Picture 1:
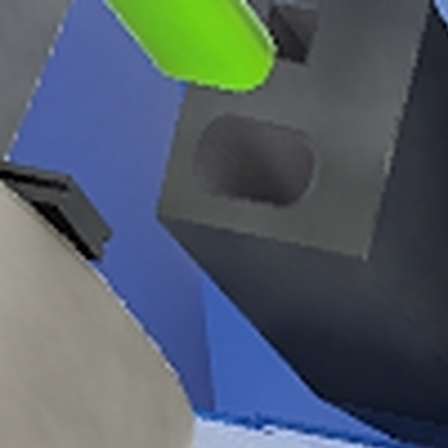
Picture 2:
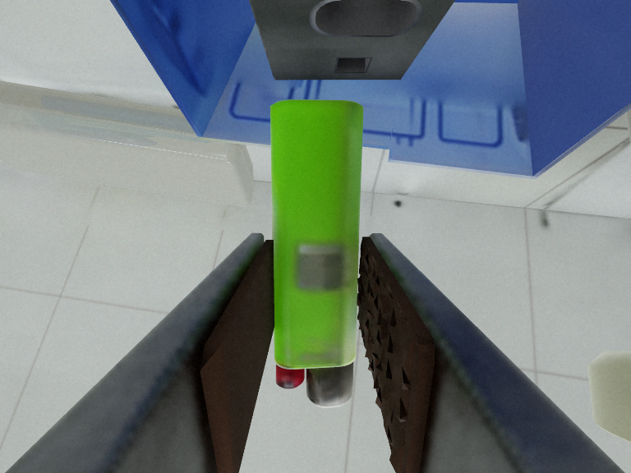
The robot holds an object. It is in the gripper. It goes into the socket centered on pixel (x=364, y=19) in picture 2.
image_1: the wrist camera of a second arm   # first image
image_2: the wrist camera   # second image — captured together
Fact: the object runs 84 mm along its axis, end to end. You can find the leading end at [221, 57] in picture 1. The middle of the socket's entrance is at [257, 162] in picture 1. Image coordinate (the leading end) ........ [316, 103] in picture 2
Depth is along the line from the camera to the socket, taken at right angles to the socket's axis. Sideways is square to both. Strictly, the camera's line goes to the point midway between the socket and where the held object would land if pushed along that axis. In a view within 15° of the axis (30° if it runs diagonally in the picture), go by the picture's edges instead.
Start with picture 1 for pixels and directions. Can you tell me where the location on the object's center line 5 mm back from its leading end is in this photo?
[198, 28]
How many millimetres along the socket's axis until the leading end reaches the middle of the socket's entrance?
21.5 mm
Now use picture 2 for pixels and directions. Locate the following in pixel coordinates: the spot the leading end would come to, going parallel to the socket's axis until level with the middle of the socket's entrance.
[316, 19]
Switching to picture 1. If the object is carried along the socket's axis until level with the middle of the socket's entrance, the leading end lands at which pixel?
[311, 174]
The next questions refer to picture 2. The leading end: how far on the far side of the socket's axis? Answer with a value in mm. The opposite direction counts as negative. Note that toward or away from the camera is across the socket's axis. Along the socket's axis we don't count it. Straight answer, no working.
-1.3
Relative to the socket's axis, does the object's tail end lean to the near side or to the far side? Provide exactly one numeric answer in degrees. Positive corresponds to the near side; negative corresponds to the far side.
0
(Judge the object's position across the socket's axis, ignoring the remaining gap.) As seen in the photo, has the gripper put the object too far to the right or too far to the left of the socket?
It has put it too far to the left.
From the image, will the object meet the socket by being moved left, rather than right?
No
